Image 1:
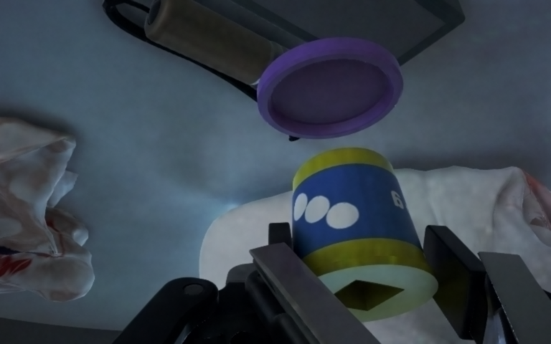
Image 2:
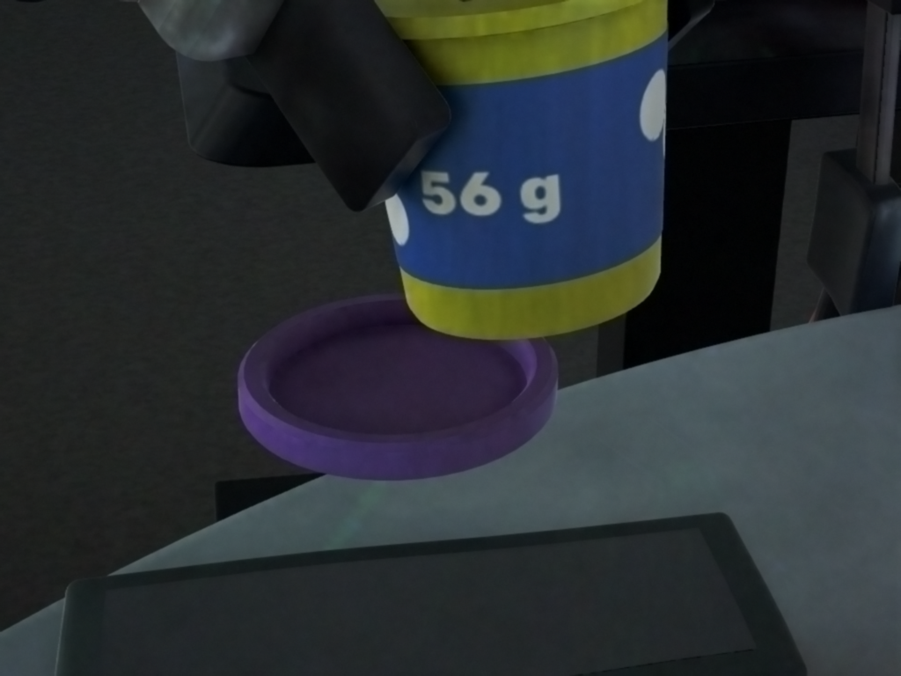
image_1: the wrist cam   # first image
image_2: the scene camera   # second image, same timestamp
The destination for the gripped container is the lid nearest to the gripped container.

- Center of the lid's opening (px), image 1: (329, 101)
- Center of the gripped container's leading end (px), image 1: (342, 178)
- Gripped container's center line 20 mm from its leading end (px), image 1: (349, 223)
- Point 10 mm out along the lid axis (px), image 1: (332, 124)
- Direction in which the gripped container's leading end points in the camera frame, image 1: [-0.05, -0.80, 0.60]
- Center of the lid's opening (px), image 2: (396, 362)
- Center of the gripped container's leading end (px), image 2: (534, 290)
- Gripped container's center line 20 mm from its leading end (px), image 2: (517, 161)
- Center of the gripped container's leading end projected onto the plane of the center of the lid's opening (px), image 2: (533, 399)
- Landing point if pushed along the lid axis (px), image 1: (336, 137)

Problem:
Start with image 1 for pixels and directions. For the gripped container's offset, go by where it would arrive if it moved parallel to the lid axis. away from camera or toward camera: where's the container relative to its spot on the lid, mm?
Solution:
away from camera, 25 mm

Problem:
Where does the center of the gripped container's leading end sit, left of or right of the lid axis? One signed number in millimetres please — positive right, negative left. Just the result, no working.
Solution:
1

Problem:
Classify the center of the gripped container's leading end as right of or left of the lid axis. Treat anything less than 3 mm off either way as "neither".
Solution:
neither

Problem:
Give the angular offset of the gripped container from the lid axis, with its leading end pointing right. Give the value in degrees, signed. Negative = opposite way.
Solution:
-1

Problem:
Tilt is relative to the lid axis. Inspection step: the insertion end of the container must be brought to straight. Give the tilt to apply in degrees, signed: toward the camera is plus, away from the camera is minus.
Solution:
9°

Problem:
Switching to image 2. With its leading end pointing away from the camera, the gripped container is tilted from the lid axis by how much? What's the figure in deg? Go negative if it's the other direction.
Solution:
-6

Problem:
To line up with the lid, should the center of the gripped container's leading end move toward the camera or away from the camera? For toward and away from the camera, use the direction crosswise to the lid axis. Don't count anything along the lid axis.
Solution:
Away

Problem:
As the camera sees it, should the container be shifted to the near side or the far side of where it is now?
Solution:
the far side
